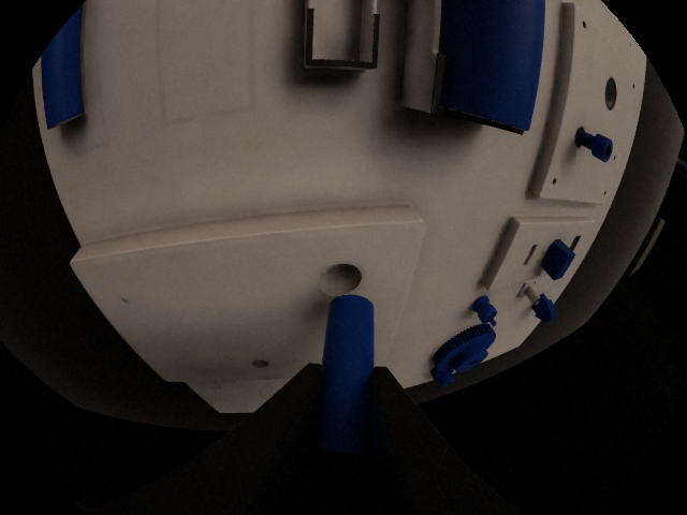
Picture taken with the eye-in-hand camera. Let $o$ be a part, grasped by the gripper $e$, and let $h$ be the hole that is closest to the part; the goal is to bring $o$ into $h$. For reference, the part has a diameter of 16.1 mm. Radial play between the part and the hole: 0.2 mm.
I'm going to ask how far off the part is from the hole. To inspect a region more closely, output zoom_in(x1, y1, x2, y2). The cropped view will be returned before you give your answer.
zoom_in(230, 180, 540, 490)
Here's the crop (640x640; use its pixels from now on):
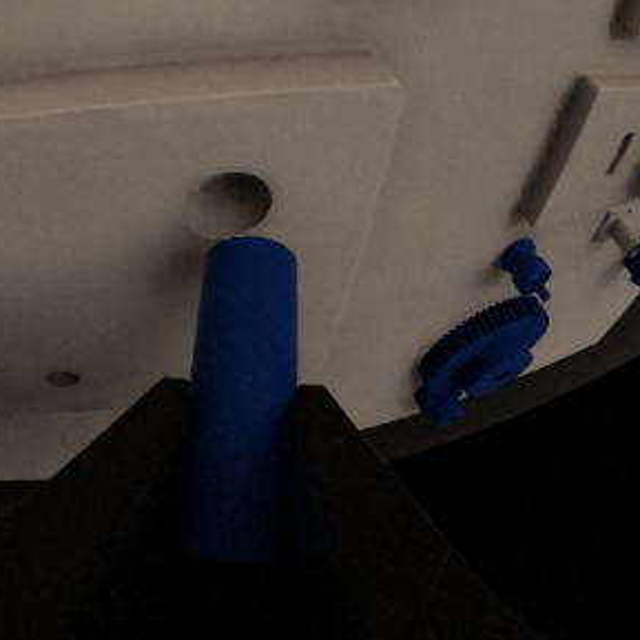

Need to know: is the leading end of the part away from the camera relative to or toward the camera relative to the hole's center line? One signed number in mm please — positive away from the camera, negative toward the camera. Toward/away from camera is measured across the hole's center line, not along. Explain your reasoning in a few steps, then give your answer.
Leading end at (251, 262), hole at (227, 207)
Gap along the axis ≈ 12.1 mm
Pushed straight in, it lands at (236, 213)
Its miss has a component of 8.2 px away from the camera
Scale that way ≈ 3.68 px/mm
Offset = 8.2 / 3.68 = 2.2 mm
Answer: 2.2

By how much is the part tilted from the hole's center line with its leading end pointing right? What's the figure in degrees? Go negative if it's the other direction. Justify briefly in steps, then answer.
Leading end at (251, 262)
30 mm back along its center line: (240, 430)
If it were straight, that would be at (299, 419)
The difference has a component of 59.6 px left
At about 7.06 px/mm, that's 59.6 / 7.06 = 8.4 mm
Its rear end leans asin(8.4 / 30) = 16° that way, so its leading end points right
Answer: 16

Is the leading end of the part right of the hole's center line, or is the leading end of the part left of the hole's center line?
Right

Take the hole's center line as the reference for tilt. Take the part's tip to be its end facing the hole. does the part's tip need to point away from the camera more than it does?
yes

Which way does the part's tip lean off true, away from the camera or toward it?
Toward

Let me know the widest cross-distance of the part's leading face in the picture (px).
93 px

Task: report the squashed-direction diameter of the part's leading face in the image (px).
52 px

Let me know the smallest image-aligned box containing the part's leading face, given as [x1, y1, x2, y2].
[204, 233, 297, 286]

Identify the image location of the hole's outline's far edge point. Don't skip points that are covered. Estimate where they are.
(236, 236)

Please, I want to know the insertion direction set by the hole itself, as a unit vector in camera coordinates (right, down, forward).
[-0.21, -0.62, 0.76]

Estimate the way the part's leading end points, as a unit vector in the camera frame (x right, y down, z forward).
[0.07, -0.70, 0.72]

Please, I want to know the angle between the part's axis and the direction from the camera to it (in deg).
56°
